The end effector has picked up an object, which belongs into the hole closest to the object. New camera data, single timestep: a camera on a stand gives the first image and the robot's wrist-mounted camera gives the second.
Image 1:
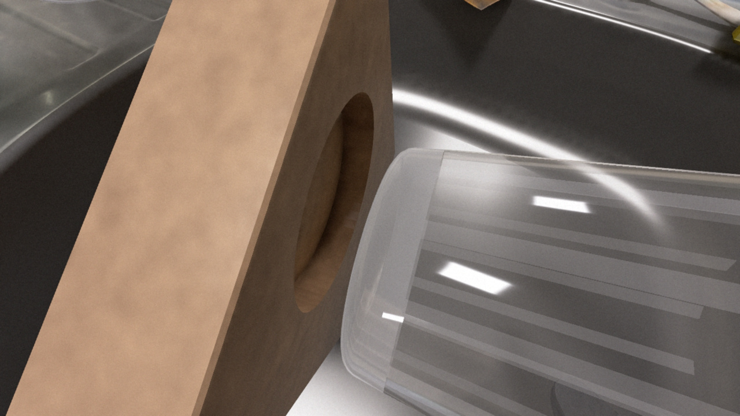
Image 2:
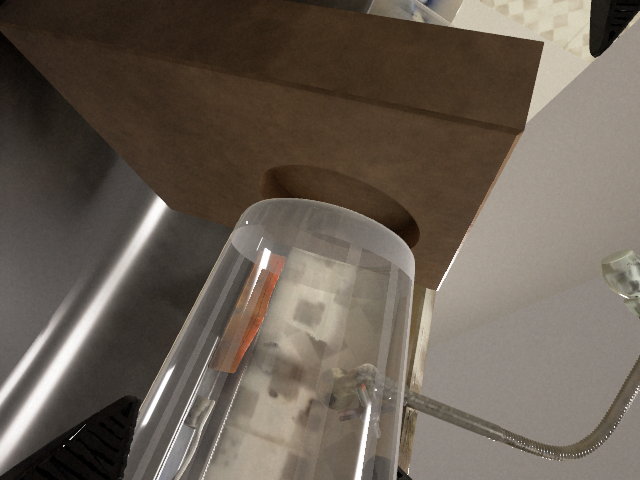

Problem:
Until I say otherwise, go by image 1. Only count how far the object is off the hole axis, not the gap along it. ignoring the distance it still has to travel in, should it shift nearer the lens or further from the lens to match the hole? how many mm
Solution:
further from the lens, 3.4 mm
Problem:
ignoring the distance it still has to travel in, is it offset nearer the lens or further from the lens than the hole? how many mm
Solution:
nearer the lens, 3.4 mm
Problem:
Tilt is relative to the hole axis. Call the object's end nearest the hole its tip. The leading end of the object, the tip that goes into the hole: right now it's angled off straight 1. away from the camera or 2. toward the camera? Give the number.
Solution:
1
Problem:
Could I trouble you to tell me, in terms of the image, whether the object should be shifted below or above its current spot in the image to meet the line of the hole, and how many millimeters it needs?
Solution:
Above, 11.4 mm
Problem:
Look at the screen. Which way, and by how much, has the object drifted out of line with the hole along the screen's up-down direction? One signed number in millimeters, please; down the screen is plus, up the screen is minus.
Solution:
+11.4 mm
